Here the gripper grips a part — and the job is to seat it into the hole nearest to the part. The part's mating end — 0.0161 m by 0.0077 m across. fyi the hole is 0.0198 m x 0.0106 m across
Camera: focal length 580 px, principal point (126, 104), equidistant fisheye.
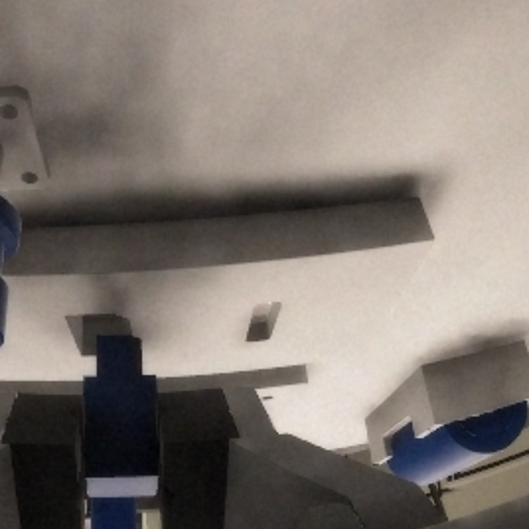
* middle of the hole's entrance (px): (102, 337)
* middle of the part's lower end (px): (119, 352)
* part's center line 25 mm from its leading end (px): (122, 485)
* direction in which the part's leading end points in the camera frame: [-0.02, -0.68, 0.73]
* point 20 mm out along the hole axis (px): (102, 444)
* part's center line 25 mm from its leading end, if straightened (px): (121, 486)
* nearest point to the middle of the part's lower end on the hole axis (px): (102, 347)
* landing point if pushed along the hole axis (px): (119, 342)

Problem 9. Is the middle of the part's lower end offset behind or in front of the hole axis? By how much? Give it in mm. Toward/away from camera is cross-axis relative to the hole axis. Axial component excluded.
behind, 2.8 mm

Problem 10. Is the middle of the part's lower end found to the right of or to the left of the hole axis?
right

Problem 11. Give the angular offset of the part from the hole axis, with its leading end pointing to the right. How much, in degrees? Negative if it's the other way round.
-0.4

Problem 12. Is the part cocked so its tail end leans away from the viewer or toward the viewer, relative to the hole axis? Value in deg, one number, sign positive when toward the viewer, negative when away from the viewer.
+1.9

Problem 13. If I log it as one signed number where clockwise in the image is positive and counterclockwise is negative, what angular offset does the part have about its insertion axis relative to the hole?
4.7°
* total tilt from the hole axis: 2.0 degrees
